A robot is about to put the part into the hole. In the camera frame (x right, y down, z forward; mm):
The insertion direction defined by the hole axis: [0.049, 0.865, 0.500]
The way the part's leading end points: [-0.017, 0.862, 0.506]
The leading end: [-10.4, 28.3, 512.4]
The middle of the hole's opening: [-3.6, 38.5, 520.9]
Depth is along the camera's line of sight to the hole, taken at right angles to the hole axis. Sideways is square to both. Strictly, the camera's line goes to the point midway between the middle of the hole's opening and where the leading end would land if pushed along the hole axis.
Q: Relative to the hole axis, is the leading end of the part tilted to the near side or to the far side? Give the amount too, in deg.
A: far side, 1 deg
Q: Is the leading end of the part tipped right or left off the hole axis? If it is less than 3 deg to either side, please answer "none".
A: left
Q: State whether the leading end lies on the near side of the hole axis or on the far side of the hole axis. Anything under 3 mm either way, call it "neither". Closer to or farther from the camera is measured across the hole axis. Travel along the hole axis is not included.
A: neither
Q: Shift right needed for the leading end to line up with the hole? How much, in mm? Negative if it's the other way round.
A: 6.2
